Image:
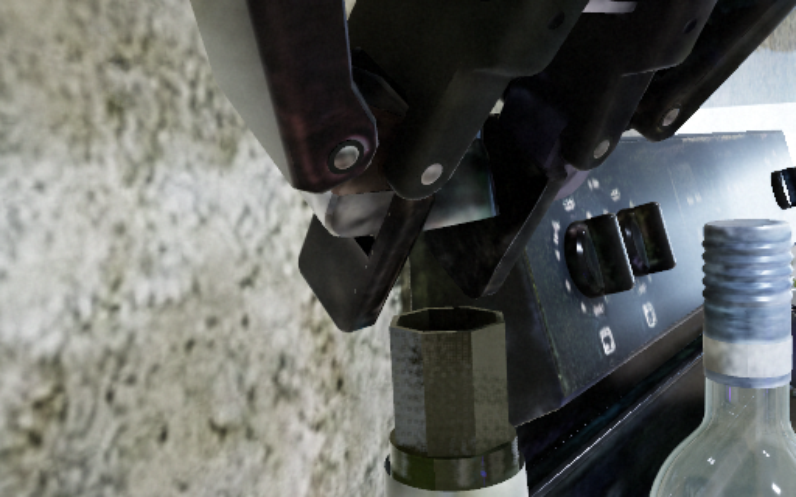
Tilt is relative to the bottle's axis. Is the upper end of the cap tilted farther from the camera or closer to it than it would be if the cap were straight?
farther
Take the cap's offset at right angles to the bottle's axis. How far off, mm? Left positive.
3.4 mm
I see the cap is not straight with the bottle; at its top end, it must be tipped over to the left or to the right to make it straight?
It must be tipped to the right.
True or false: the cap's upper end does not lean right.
true
